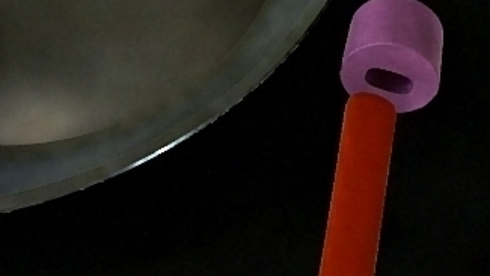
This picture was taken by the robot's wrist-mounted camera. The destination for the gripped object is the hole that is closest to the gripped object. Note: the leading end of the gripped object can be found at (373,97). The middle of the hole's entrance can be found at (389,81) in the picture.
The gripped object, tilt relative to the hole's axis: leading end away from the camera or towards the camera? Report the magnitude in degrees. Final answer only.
0.8° towards
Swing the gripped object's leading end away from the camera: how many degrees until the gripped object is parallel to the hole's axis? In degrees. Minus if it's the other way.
+0.8
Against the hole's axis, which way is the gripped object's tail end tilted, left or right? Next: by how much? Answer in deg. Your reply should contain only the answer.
1.0° right
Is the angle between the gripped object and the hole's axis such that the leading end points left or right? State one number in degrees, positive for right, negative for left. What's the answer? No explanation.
-1.0
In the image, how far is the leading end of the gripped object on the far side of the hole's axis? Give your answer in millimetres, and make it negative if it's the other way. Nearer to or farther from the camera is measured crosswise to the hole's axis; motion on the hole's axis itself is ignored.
-7
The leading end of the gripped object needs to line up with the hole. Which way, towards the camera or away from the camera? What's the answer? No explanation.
Away
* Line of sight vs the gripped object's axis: 50.6°
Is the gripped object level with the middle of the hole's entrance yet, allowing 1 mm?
No
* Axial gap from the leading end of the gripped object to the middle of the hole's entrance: 14 mm
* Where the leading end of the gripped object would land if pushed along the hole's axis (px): (378,65)
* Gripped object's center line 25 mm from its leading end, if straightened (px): (361,161)
